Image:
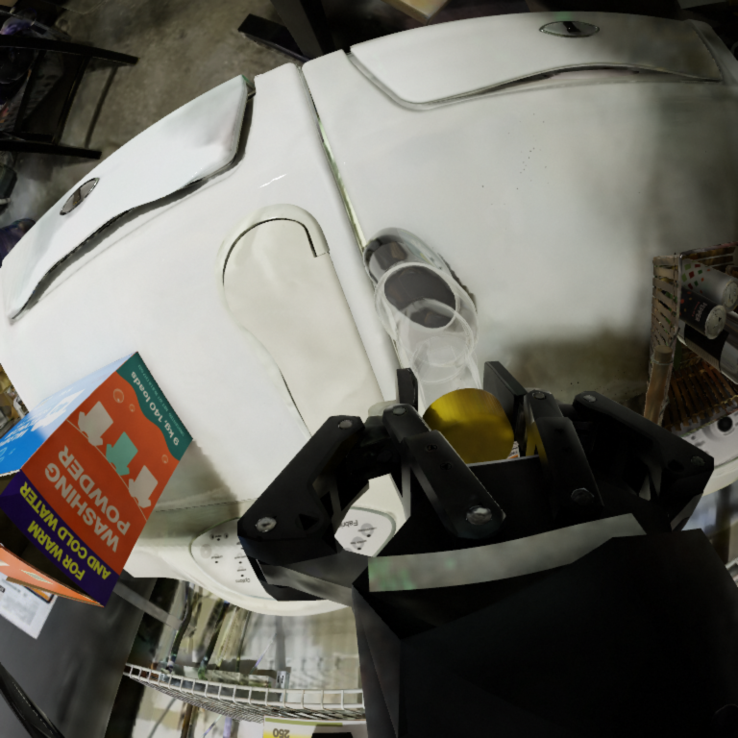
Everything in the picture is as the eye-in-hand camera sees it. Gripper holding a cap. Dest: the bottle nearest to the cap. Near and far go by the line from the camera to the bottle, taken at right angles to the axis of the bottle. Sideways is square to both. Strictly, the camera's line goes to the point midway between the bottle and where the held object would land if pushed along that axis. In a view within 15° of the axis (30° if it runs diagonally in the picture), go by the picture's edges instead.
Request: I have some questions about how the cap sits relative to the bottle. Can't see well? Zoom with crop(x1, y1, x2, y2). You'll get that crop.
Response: crop(390, 330, 560, 500)
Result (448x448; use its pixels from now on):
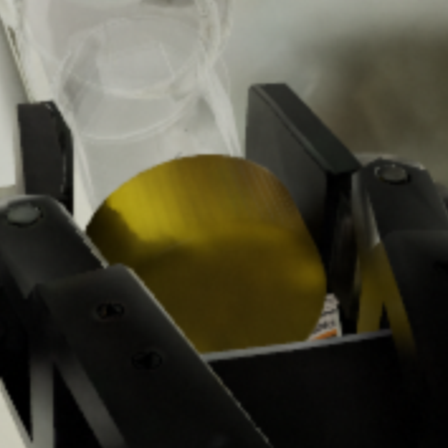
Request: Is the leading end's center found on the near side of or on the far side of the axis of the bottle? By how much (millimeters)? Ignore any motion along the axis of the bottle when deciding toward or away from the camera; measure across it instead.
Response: Far side, 6.3 mm
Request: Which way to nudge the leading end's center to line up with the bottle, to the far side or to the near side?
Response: Near side
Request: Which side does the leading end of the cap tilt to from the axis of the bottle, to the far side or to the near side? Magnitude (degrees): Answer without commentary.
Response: Near side, 2.4°
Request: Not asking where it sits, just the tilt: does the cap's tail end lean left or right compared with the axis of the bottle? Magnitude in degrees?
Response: Right, 1.3°
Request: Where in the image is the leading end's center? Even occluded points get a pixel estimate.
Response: x=189, y=247
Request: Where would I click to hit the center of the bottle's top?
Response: x=158, y=155
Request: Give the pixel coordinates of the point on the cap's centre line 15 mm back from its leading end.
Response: x=212, y=313
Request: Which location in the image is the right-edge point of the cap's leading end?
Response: x=295, y=209
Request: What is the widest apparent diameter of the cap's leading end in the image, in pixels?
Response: 225 px
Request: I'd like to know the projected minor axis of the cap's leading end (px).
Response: 167 px
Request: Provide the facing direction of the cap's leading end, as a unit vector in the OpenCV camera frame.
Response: [-0.02, -0.51, 0.86]
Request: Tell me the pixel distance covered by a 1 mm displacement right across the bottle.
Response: 6.1
